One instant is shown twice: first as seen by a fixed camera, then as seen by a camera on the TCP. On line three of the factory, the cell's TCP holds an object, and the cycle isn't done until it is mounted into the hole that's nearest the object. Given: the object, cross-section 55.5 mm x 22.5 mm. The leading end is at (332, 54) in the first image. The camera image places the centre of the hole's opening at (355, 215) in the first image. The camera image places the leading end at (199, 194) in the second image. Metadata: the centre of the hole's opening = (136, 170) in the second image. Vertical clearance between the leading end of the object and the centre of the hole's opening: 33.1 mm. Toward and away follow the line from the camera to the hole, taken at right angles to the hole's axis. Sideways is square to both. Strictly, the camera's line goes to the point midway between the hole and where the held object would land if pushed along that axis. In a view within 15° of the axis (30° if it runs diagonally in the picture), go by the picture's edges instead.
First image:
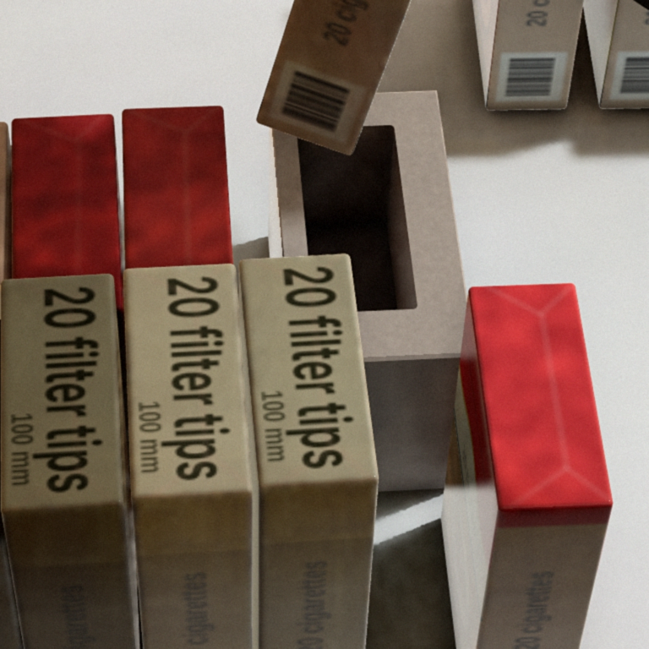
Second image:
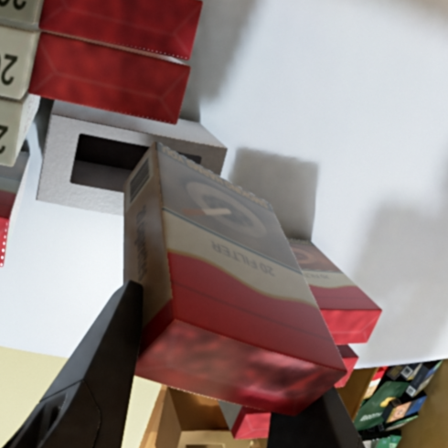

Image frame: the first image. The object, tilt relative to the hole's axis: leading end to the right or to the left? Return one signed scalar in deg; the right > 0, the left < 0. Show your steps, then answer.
Leading end at (332, 54)
10 mm back along its center line: (343, 24)
If it were straight, that would be at (334, 22)
The difference has a component of 9.2 px to the right
At about 4.49 px/mm, that's 9.2 / 4.49 = 2.0 mm
Its tail end leans asin(2.0 / 10) = 12° that way, so its leading end points to the left
Answer: -12
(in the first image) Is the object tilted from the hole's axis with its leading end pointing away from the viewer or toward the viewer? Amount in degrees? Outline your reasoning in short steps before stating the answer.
Leading end at (332, 54)
10 mm back along its center line: (343, 24)
If it were straight, that would be at (334, 22)
The difference has a component of 1.3 px toward the viewer
At about 3.17 px/mm, that's 1.3 / 3.17 = 0.4 mm
Its tail end leans asin(0.4 / 10) = 2° that way, so its leading end points away from the viewer
Answer: away, 2°
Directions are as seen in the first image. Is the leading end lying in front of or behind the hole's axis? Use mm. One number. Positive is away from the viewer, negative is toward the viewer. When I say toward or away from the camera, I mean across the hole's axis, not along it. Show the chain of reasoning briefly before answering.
The first image: leading end at (332, 54), hole at (355, 215)
The second image: leading end at (199, 194), hole at (136, 170)
Let g be the gap along the axis, d the offset away from the first image's camera, and s the offset to the right in the first image
s ≈ -6.8 mm
In the first image it looks 36.2 mm out along the axis: 0.65 g + 0.76 d + 0.01 s = 36.2
In the second image it looks 19.4 mm across the axis (right is positive): 0.78 d - 0.62 s = 19.4
Solving: g = 33.0 mm, d = 19.5 mm
Answer: +19.5
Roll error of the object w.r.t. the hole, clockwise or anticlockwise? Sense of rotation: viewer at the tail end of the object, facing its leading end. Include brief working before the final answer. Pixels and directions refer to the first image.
Across its leading end, its midline runs from (285, 37) to (379, 70)
Matched to the hole, that would run from (284, 49) to (380, 59)
So it's rolled about 18° clockwise
Answer: clockwise
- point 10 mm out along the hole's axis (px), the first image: (356, 187)
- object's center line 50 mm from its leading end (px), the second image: (220, 280)
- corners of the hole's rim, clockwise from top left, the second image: (79, 132), (202, 156), (189, 203), (69, 183)
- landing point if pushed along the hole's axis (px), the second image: (181, 168)
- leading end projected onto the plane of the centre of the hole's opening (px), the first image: (329, 152)
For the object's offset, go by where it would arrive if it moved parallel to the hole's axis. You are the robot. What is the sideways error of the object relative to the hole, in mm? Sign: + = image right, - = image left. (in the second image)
+18.4 mm
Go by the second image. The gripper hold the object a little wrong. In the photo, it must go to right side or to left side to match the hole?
Left side
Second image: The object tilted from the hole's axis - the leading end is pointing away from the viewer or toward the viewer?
toward
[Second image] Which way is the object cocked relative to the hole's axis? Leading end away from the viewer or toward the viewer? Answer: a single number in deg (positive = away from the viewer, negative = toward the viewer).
-7
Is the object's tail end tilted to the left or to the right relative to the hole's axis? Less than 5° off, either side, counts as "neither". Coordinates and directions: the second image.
left
